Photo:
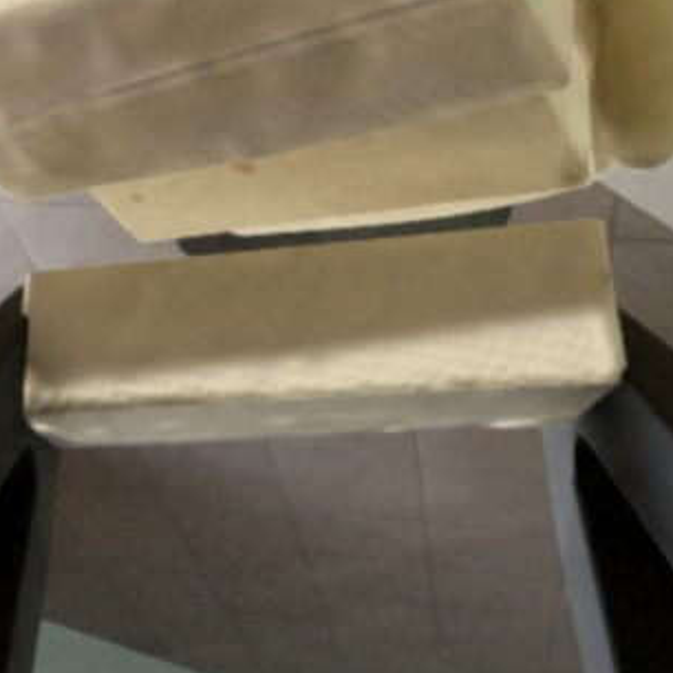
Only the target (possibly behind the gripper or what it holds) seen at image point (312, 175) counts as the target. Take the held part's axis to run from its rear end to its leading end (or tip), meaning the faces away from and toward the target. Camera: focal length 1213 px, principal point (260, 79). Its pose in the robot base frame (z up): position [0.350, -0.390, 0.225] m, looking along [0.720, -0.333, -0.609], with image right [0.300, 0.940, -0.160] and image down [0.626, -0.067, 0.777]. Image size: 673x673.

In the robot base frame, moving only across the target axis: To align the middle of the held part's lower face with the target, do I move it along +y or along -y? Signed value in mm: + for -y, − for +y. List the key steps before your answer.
Move right ≈ -0.3 mm, along [0.35, 0.93, 0.00]
Move farther from the camera ≈ -1.9 mm, along [0.93, -0.35, 0.00]
y: -0.3 × 0.93 + -1.9 × -0.35 = 0.4 mm
Answer: -0.4
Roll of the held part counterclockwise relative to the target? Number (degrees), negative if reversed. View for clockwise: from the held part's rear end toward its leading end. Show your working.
Across its leading end, its midline runs from (27, 300) to (601, 249)
Matched to the target, that would run from (60, 318) to (591, 225)
So it's rolled about 14° clockwise
Answer: -14
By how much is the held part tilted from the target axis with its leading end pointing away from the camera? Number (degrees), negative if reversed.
-10
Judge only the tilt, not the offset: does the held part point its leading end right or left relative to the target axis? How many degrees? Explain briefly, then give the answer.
Leading end at (299, 276)
10 mm back along its center line: (302, 389)
If it were straight, that would be at (282, 380)
The difference has a component of 20.9 px right
At about 11.83 px/mm, that's 20.9 / 11.83 = 1.8 mm
Its rear end leans asin(1.8 / 10) = 10° that way, so its leading end points left
Answer: Left, 10 degrees
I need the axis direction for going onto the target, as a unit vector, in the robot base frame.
[0.00, 0.00, -1.00]
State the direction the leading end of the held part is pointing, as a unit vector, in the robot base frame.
[-0.23, -0.10, -0.97]
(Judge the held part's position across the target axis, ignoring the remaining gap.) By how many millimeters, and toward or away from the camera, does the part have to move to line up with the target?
1.9 mm toward the camera.
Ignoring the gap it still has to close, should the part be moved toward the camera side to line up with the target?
Yes
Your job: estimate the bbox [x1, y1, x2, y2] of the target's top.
[56, 80, 595, 247]
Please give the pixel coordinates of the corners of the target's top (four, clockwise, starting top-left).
(56, 164), (542, 80), (595, 188), (140, 247)
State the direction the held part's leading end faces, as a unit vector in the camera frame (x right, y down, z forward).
[-0.01, -0.89, 0.46]
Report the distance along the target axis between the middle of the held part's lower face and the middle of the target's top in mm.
9.6 mm
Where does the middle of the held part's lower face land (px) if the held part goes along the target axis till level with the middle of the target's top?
(313, 187)
